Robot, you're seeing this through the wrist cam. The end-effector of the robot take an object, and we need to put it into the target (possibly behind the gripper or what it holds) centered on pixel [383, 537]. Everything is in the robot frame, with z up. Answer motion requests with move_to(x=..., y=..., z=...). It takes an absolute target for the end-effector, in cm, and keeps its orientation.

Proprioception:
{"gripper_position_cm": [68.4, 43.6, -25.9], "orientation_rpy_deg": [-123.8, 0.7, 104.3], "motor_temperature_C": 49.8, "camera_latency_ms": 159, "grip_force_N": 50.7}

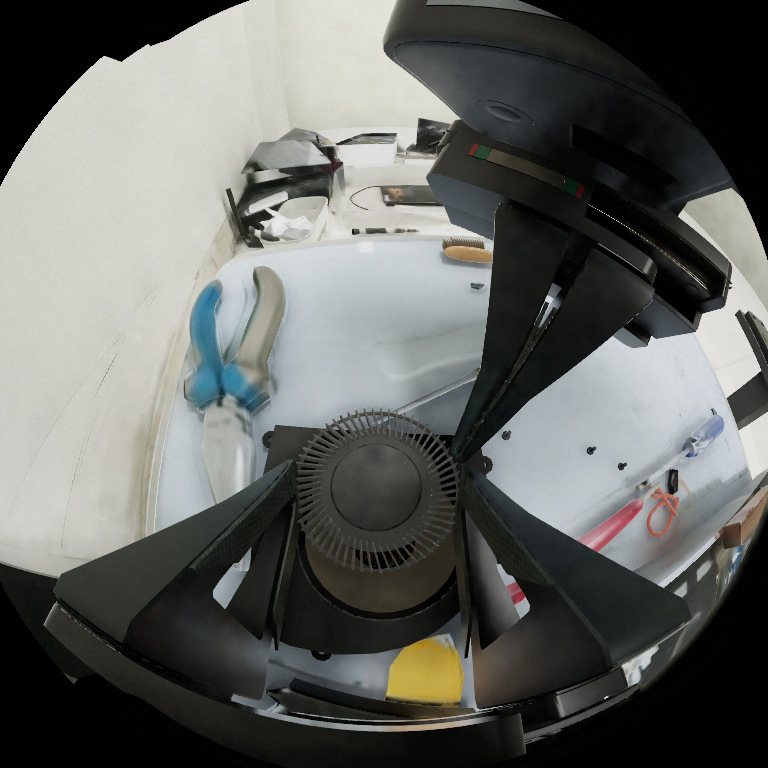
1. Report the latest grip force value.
50.7 N
